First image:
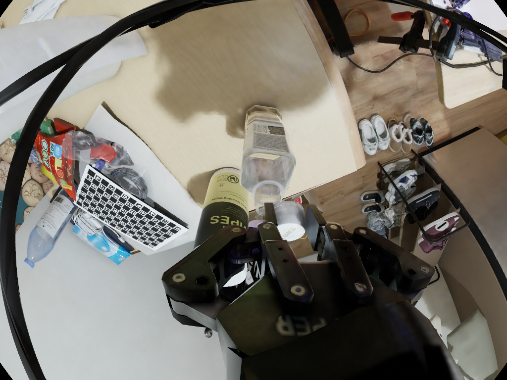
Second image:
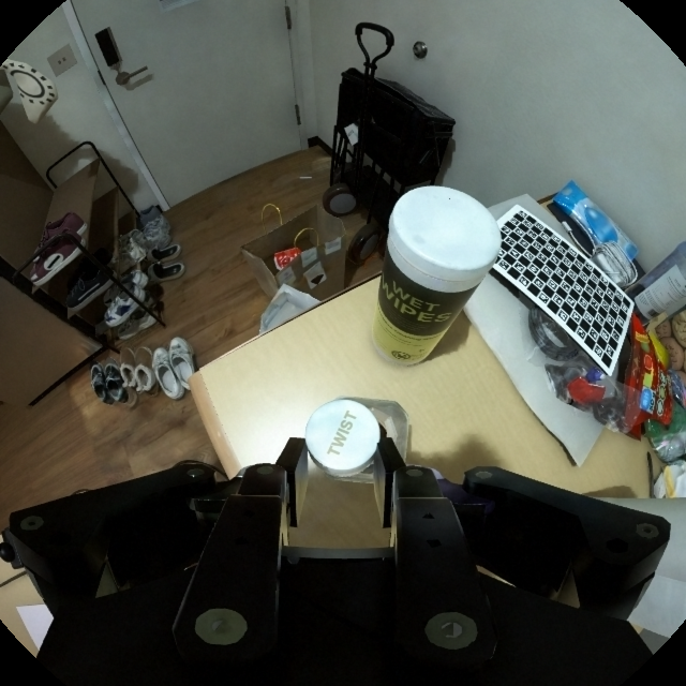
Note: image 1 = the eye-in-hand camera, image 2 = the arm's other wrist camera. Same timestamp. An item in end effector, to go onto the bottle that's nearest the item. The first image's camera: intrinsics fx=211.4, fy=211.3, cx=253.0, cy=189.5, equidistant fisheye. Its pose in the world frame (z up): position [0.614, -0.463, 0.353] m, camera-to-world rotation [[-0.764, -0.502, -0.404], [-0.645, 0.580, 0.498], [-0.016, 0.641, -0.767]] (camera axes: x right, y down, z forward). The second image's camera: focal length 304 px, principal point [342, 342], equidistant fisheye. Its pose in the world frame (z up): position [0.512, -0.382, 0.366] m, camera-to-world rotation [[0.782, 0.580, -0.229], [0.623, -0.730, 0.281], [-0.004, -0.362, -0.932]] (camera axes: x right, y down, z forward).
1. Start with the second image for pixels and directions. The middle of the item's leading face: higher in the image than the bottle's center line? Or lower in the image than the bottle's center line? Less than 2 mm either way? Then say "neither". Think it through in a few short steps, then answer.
Leading end at [342, 443], bottle at [370, 433]
Gap along the axis ≈ 10.2 mm
Pushed straight on, it lands at [343, 444]
Its miss has a component of 10.1 px down in the image
Scale that way ≈ 2.0 px/mm
Offset = 10.1 / 2.0 = 5.0 mm
So: Lower
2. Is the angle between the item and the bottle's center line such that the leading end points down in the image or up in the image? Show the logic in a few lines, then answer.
Leading end at [342, 443]
20 mm back along its center line: [342, 434]
If it were straight, that would be at [342, 441]
The difference has a component of 6.3 px up in the image
At about 2.49 px/mm, that's 6.3 / 2.49 = 2.5 mm
Its tail end leans asin(2.5 / 20) = 7° that way, so its leading end points down in the image
So: Down
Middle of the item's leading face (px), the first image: [285, 212]
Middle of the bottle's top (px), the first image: [269, 207]
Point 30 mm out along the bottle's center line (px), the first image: [270, 233]
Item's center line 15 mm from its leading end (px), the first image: [287, 226]
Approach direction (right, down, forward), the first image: [0.02, -0.64, 0.77]
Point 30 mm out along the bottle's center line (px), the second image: [377, 428]
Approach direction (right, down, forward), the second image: [0.00, 0.36, 0.93]
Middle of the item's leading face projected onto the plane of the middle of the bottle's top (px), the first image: [284, 204]
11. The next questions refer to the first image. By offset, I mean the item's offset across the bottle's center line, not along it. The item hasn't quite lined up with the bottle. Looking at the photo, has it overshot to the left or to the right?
It has overshot to the right.
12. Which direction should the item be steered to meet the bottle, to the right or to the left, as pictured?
It should be steered to the left.
